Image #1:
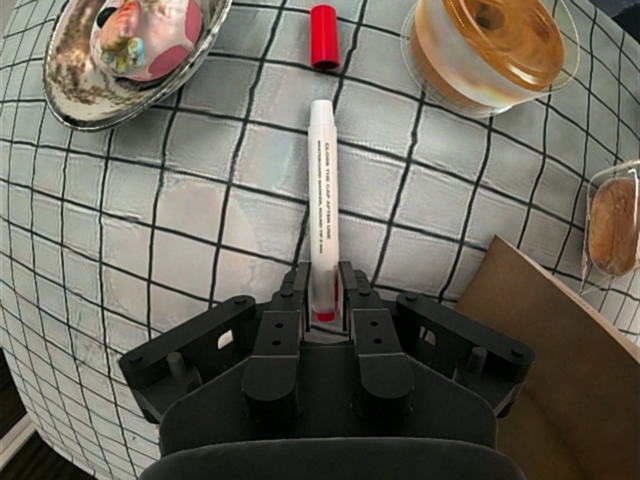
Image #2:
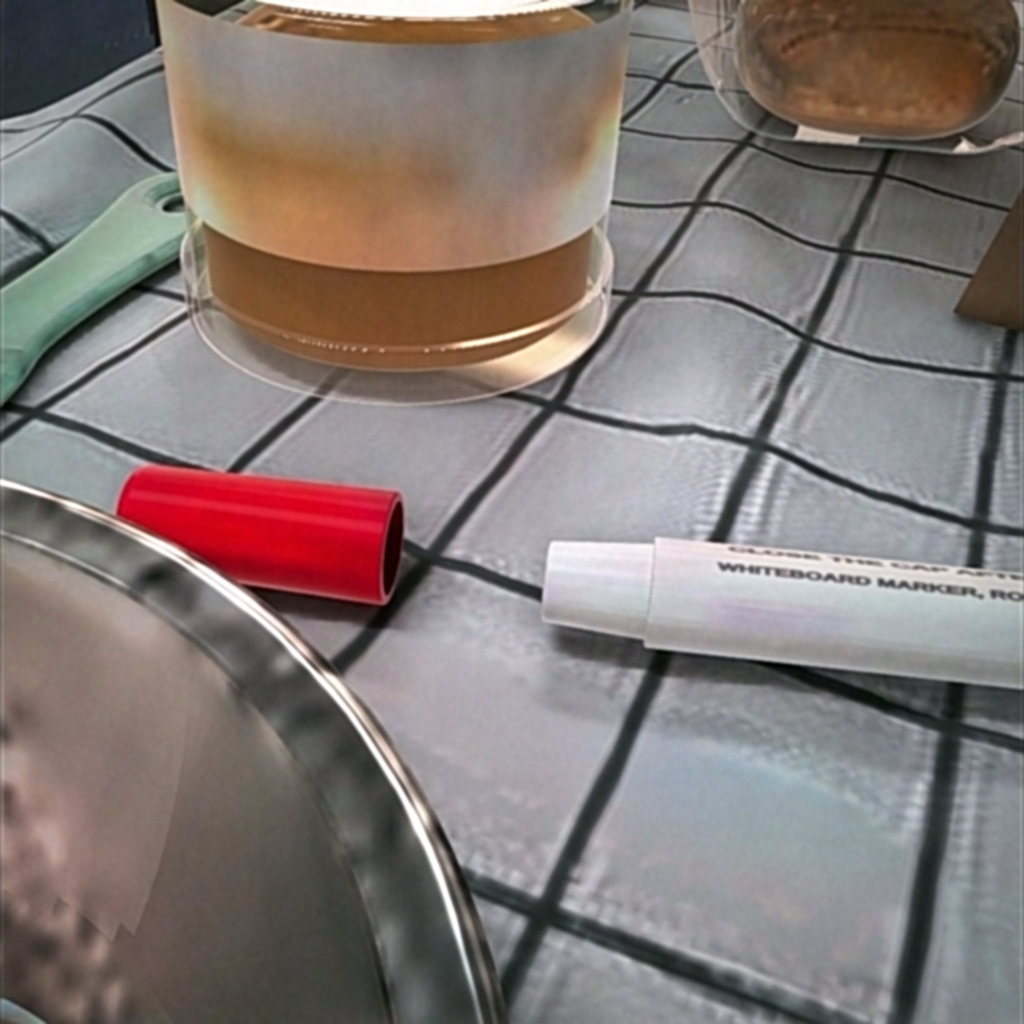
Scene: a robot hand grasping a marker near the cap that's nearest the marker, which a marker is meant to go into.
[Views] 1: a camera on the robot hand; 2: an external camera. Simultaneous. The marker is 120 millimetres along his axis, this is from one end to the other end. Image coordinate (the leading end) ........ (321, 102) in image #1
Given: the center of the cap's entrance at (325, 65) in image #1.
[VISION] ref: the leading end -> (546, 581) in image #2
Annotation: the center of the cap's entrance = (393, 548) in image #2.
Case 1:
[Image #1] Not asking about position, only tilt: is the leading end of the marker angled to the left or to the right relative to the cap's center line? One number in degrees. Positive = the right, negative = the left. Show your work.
Leading end at (321, 102)
50 mm back along its center line: (323, 194)
If it were straight, that would be at (324, 194)
The difference has a component of 1.1 px to the left
At about 1.9 px/mm, that's 1.1 / 1.9 = 0.6 mm
Its tail end leans asin(0.6 / 50) = 1° that way, so its leading end points to the right
Final answer: 1

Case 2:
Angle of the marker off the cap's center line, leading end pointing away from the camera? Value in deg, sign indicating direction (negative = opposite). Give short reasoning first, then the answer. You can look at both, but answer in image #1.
If it were straight, the marker would be seen about 75° from end-on
It's seen about 73° from end-on
Its tail end leans 75 - 73 = 2° nearer to the camera, so its leading end points further from the camera
Final answer: 2

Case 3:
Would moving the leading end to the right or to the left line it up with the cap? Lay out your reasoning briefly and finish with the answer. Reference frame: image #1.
Leading end at (321, 102), cap at (325, 65)
Gap along the axis ≈ 21.9 mm
Pushed straight in, it lands at (320, 65)
Its miss has a component of 5.0 px to the left
Scale that way ≈ 1.85 px/mm
Offset = 5.0 / 1.85 = 2.7 mm
Final answer: Right
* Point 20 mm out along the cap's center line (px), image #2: (534, 566)
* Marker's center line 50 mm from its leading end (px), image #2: (923, 620)
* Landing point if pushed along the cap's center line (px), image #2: (388, 560)
